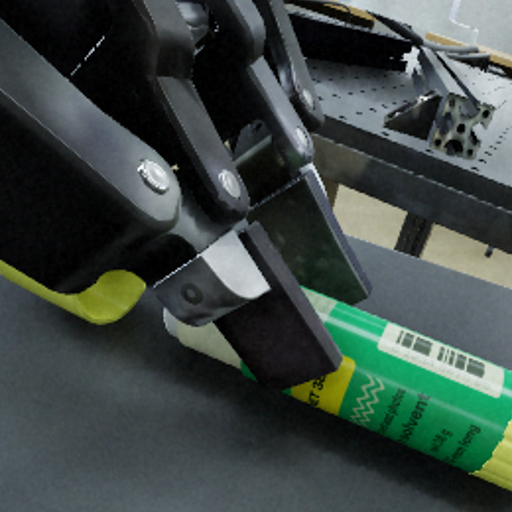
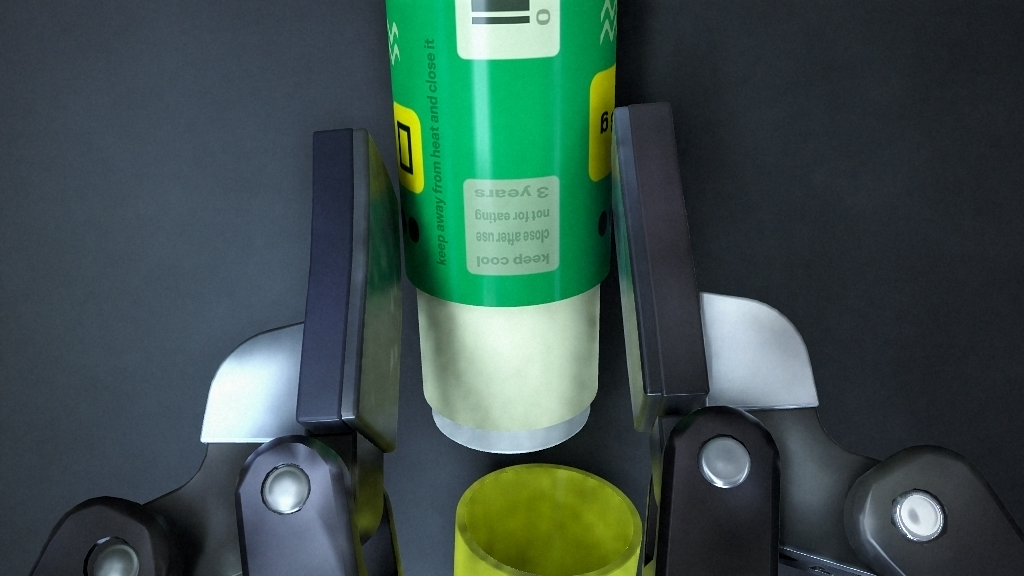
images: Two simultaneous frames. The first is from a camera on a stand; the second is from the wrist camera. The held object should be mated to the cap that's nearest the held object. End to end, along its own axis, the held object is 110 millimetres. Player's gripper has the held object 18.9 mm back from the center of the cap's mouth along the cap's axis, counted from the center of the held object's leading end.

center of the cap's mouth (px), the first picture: [115, 274]
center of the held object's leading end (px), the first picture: [187, 296]
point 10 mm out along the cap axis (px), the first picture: [144, 288]
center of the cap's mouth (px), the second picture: [549, 517]
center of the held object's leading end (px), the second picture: [511, 410]
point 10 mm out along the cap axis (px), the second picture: [553, 466]
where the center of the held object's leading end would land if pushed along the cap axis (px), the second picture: [504, 508]
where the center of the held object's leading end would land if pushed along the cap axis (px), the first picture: [134, 270]
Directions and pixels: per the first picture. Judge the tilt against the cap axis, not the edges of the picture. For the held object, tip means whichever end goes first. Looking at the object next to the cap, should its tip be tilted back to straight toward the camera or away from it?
Its tip should be tilted back away from the camera.
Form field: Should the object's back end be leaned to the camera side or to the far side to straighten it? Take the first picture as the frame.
The back end should be leaned 3° to the camera side.
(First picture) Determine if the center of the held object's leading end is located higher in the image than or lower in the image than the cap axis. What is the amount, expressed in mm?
higher, 3.4 mm
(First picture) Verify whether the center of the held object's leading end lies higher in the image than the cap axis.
yes
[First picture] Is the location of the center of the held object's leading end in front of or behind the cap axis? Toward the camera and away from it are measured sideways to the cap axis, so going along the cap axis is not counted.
behind
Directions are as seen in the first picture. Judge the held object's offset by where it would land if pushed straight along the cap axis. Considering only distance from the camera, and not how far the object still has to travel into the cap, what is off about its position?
It is too far from the camera
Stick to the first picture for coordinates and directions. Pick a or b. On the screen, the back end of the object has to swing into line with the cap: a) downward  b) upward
a
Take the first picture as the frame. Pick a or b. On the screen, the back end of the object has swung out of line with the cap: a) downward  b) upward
b
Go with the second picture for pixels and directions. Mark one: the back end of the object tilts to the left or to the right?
left
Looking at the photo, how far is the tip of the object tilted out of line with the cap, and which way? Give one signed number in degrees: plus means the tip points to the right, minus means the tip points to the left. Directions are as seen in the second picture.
5°
